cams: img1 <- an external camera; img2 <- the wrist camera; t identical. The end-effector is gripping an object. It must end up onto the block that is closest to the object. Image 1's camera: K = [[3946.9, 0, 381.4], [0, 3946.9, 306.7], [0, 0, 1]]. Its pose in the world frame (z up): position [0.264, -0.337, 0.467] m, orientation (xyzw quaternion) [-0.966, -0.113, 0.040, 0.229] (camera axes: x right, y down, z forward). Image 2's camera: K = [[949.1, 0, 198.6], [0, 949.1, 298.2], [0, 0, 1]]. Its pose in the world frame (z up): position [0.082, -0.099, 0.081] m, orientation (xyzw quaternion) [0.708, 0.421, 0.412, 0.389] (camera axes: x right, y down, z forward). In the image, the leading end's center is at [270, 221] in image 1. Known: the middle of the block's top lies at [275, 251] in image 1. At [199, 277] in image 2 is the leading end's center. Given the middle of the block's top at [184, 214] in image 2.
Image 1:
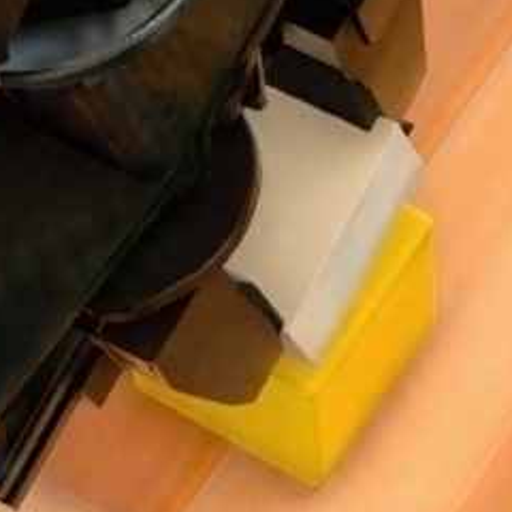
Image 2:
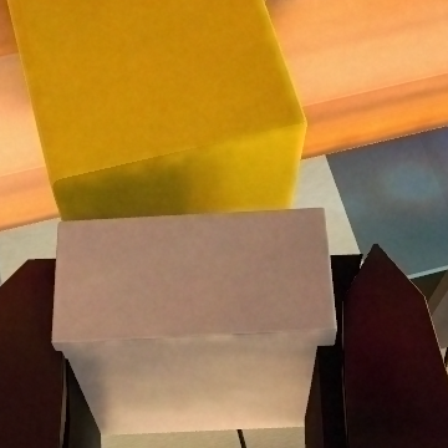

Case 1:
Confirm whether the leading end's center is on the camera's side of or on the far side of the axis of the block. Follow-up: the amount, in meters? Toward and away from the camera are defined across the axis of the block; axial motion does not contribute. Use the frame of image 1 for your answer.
camera's side, 0.0003 m
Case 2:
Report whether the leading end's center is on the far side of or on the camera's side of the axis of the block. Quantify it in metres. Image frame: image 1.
camera's side, 0.0003 m
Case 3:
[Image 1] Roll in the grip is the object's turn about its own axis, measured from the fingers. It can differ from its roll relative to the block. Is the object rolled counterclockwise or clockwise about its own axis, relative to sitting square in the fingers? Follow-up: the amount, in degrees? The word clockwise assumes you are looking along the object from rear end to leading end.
counterclockwise, 1.5°
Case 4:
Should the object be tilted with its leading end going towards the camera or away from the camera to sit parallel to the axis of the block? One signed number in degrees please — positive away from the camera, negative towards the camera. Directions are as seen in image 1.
-7.4
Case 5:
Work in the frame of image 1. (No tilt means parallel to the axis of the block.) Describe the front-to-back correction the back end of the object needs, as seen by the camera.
Leaning away from the camera
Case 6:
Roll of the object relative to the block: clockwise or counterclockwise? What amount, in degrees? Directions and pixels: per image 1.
counterclockwise, 2.8°
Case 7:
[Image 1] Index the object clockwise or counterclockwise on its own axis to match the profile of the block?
clockwise
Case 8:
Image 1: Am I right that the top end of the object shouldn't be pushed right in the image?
No
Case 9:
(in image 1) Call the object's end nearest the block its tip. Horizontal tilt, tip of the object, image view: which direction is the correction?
Left
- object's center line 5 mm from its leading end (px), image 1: [259, 208]
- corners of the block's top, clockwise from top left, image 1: [239, 109], [438, 215], [311, 398], [110, 287]
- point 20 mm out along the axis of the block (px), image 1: [266, 174]
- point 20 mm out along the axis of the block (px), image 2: [227, 363]
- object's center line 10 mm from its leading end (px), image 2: [201, 353]
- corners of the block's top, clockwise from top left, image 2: [48, 184], [312, 123], [289, 237], [81, 288]
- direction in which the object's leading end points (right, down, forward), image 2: [-0.02, -0.89, 0.45]
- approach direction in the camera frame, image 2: [-0.26, -0.90, 0.36]
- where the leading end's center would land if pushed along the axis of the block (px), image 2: [181, 215]
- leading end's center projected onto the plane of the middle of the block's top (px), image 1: [273, 254]
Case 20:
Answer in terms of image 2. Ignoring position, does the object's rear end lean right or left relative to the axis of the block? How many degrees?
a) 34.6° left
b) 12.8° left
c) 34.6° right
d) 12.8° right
b
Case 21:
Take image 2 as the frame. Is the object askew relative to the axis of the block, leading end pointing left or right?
right
